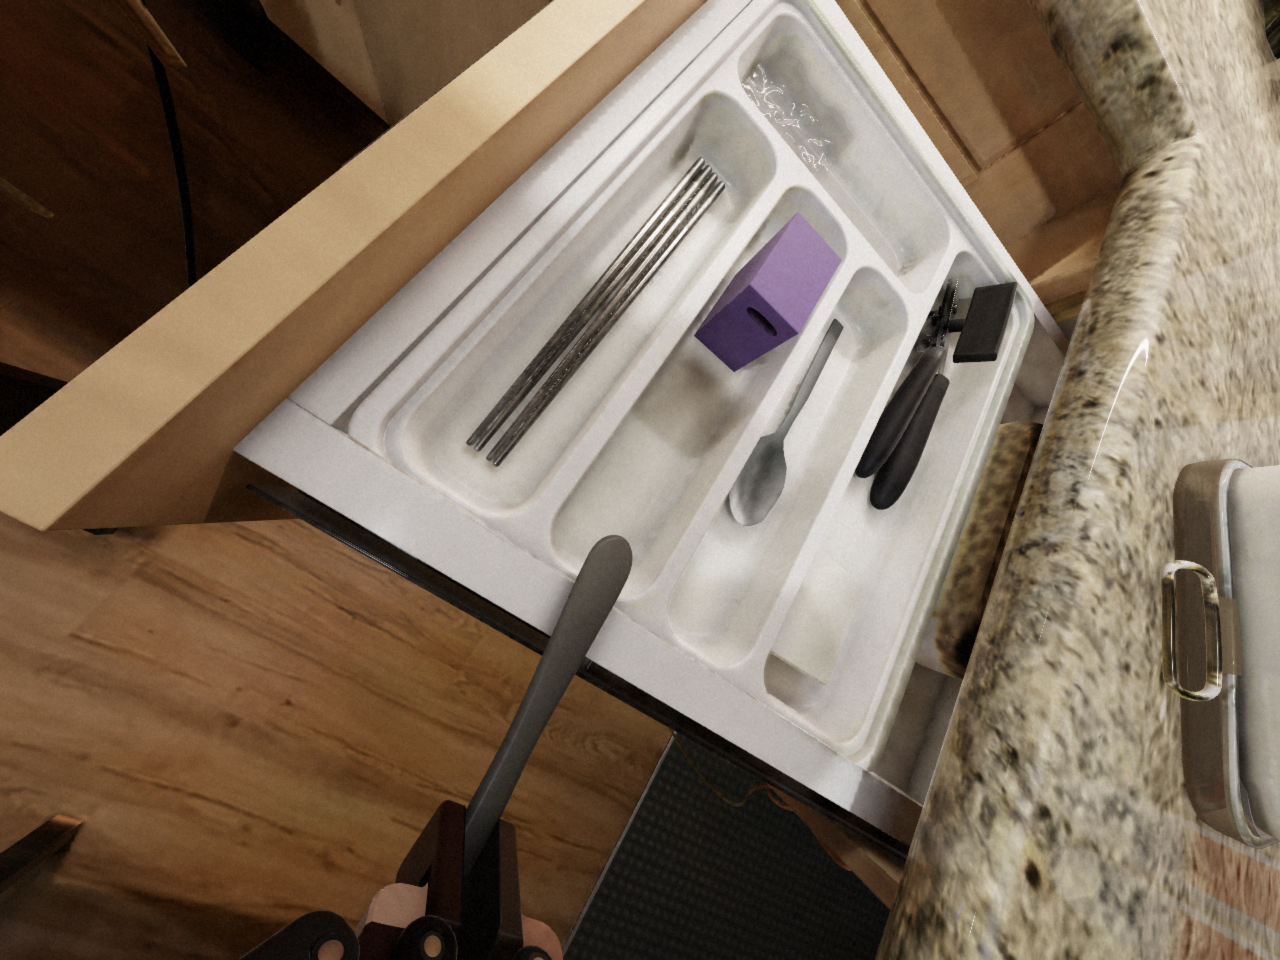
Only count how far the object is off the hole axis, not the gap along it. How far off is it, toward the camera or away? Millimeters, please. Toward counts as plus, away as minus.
-3.9 mm

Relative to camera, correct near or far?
Near

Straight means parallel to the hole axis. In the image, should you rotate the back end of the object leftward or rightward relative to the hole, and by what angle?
Leftward, 4.6°

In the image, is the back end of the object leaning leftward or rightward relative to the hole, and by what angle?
Rightward, 4.6°

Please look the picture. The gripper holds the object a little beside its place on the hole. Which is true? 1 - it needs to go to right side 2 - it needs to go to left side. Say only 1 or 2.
1

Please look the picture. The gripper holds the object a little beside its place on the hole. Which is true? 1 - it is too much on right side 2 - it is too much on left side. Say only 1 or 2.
2

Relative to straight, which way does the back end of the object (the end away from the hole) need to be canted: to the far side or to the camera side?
Far side

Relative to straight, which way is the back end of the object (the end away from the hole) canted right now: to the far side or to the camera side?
Camera side
